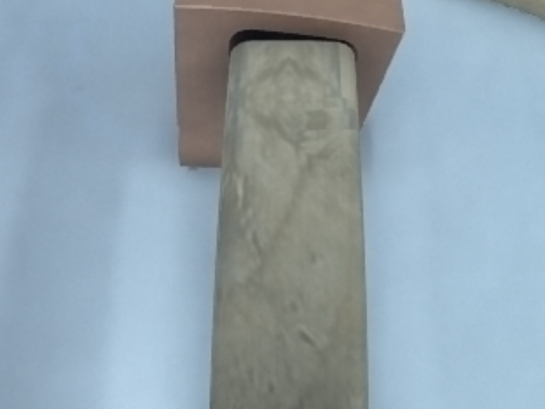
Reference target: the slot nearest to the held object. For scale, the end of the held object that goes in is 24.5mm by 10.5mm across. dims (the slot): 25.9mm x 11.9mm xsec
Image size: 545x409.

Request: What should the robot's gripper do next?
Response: Twist the held object 8.0 deg clockwise, as seen from its rear end. Then slide it straight in.

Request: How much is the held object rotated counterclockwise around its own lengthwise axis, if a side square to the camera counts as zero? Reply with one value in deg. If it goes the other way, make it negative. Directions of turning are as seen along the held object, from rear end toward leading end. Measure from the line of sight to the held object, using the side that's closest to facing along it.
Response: 0.1

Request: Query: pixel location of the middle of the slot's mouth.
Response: (292, 53)

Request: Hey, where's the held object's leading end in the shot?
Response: (292, 55)

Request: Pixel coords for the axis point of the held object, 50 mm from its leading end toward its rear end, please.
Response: (289, 268)

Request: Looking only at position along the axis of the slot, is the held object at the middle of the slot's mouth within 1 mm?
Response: Yes

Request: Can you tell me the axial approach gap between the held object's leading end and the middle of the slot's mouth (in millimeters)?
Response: 0.9 mm

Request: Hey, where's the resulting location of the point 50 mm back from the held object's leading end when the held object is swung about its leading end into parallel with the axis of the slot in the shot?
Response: (284, 268)

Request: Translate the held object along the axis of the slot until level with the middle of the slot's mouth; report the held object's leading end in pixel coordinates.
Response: (292, 52)
